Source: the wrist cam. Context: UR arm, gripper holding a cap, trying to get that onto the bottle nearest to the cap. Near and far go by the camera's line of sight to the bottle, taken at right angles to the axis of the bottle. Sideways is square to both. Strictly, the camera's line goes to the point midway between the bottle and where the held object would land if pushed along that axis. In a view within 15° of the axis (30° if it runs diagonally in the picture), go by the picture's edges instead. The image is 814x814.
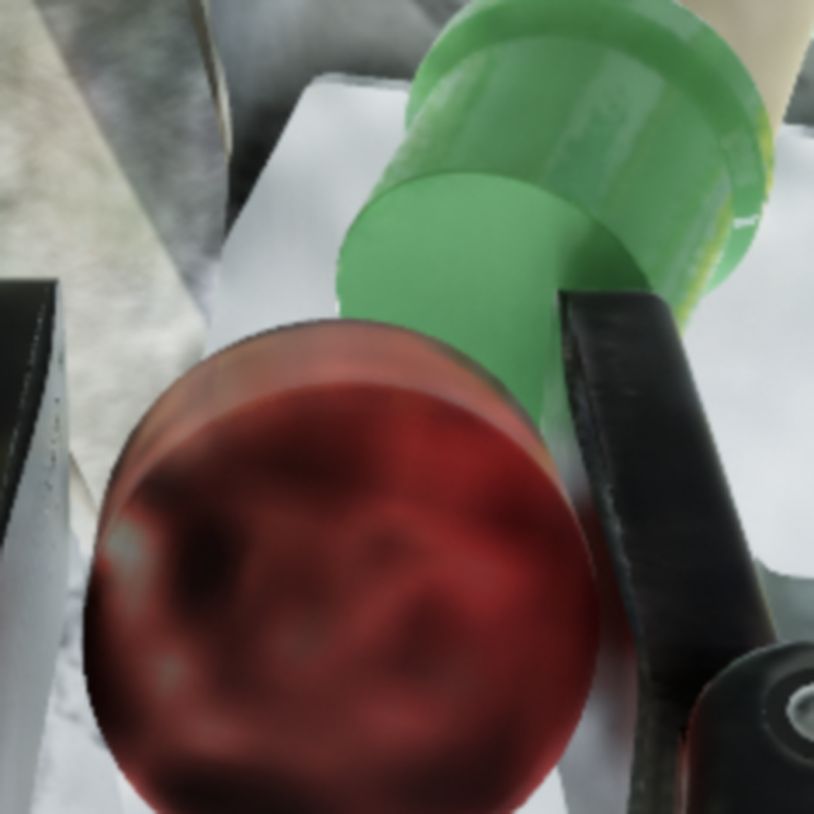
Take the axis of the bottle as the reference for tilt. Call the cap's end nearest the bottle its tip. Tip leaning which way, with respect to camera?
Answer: Away from the camera.
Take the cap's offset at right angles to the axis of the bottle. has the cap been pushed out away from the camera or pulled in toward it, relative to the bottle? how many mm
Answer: pulled in toward the camera, 3 mm
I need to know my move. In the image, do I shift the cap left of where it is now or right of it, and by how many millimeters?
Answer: Right of it, 2 mm
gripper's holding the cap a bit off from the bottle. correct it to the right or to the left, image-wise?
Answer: to the right
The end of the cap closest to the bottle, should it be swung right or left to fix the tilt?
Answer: It should be swung right.
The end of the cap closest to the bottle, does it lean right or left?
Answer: It leans left.
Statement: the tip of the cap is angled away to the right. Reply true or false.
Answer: false
